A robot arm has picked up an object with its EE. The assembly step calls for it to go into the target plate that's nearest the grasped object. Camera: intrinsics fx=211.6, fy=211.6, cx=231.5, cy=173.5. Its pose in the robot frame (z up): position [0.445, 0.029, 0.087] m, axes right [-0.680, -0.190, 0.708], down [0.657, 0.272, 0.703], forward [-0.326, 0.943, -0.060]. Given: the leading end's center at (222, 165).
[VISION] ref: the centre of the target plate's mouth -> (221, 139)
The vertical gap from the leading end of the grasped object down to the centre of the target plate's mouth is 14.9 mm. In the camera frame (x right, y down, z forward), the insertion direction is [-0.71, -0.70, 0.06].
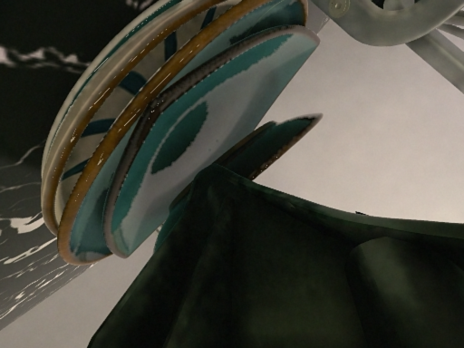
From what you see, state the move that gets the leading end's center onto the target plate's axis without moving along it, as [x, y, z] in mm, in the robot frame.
[-12.1, -10.1, 0.0]

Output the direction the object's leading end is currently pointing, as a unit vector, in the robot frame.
[-0.08, -0.05, -1.00]

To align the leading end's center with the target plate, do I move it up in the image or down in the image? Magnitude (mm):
14.9 mm up

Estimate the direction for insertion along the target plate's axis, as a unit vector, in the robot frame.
[0.00, 0.00, -1.00]

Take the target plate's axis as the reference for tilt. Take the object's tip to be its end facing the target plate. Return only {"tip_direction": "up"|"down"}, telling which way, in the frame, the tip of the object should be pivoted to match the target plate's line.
{"tip_direction": "down"}

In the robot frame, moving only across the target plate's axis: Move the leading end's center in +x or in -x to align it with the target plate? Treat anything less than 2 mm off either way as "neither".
-x

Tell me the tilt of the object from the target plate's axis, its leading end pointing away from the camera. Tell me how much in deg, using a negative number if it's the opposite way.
-1

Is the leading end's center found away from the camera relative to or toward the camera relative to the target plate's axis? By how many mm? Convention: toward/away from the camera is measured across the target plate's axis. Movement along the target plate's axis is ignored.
Can't tell exactly from this view: somewhere between 8.0 mm toward and 8.0 mm away. A closer look or another angle would help.

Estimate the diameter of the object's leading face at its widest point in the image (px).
139

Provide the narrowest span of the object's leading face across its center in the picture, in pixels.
14

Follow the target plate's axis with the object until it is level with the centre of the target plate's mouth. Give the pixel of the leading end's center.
(209, 153)
